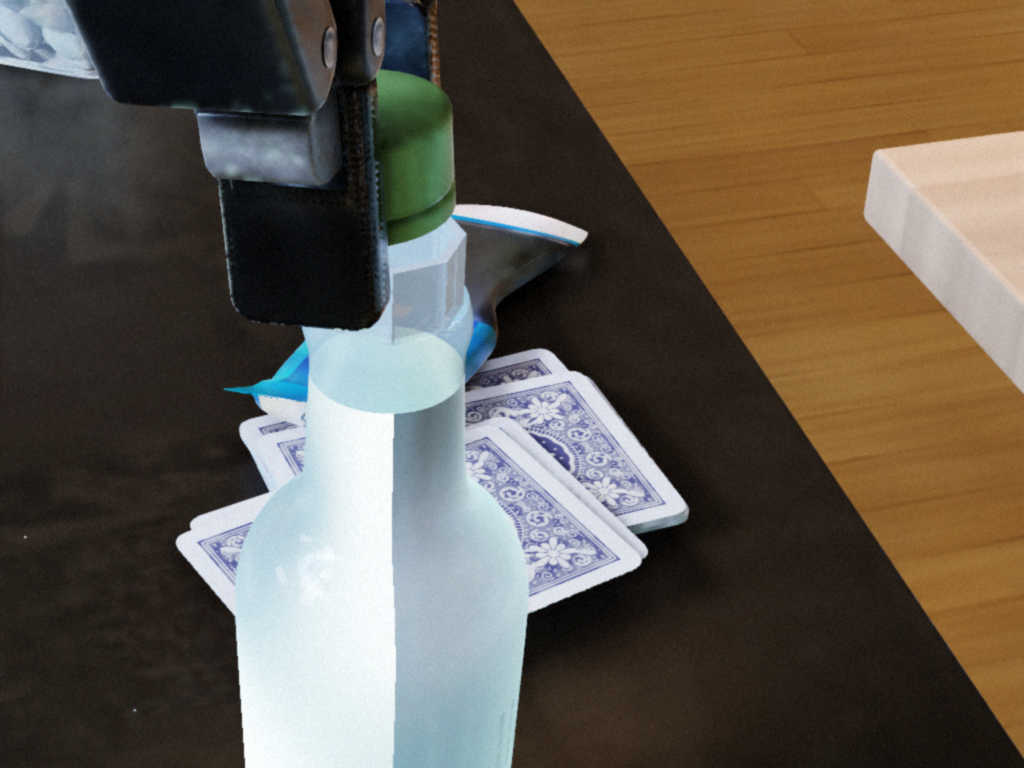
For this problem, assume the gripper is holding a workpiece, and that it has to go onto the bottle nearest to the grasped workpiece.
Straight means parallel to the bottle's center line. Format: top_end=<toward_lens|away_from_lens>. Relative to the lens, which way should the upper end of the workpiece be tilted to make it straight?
top_end=toward_lens

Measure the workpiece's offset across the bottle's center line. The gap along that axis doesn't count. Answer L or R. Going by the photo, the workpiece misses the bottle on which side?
L

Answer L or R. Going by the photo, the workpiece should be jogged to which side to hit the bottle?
R

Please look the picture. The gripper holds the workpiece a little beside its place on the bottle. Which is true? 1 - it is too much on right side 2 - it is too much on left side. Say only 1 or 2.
2

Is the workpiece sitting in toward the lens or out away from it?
in

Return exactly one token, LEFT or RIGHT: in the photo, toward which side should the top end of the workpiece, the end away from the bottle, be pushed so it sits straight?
RIGHT

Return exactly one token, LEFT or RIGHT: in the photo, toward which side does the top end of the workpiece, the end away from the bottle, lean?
LEFT
